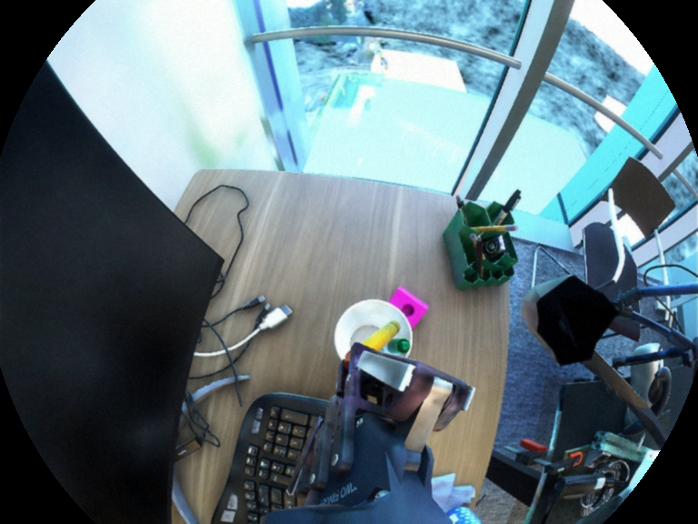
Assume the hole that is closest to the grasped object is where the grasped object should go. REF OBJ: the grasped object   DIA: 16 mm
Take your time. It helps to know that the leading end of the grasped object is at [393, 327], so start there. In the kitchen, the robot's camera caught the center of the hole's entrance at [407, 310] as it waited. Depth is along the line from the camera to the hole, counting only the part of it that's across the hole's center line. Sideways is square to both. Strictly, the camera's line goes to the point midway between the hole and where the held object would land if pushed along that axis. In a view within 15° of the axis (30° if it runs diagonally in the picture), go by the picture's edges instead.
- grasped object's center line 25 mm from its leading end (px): [386, 333]
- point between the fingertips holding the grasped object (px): [359, 357]
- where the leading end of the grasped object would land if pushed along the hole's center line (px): [406, 307]
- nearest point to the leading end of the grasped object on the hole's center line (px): [395, 331]

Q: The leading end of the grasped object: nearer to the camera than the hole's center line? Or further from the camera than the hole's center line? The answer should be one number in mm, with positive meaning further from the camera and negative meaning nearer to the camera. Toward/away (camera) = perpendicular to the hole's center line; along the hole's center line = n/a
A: -3.0

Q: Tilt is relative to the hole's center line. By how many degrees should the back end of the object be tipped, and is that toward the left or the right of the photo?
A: 5.7°, toward the right.

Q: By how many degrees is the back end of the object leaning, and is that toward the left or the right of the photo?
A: 5.7°, toward the left.
